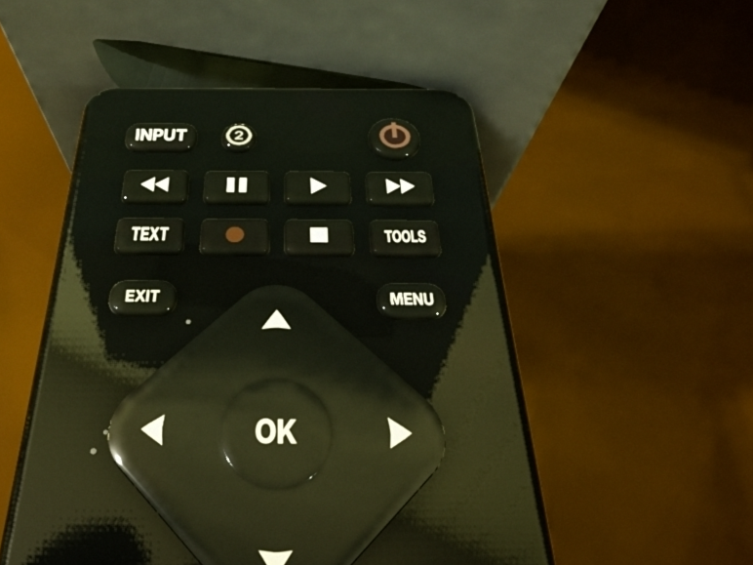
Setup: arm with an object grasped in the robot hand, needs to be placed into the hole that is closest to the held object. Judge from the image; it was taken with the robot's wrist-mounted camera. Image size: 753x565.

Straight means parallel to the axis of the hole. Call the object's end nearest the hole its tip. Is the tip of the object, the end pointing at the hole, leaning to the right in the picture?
No
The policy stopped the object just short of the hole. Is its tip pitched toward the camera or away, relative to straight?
Its tip is pitched away from the camera.
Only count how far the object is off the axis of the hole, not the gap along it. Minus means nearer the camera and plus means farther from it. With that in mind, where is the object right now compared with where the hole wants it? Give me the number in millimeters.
-2.6 mm
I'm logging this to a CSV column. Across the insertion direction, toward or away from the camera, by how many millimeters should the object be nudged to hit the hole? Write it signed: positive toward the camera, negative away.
-2.6
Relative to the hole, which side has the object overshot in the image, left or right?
Right
